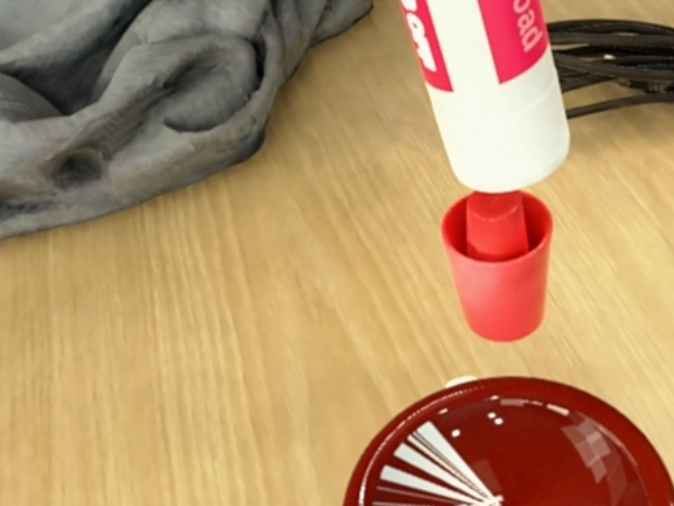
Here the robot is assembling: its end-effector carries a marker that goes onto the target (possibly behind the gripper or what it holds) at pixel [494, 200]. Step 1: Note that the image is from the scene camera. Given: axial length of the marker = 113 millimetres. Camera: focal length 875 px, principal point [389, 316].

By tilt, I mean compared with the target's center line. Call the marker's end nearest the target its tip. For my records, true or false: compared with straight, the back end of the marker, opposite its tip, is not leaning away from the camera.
False
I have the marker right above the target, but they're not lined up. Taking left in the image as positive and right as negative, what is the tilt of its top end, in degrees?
10°
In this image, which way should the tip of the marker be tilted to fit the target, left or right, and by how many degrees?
Left, 10 degrees
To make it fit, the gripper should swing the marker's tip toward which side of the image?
Left
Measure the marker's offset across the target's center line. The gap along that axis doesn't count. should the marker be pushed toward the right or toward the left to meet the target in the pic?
toward the left
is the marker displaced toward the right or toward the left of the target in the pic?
toward the right
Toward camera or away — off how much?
1.4 mm toward the camera.
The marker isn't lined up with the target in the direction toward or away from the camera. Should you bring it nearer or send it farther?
Farther
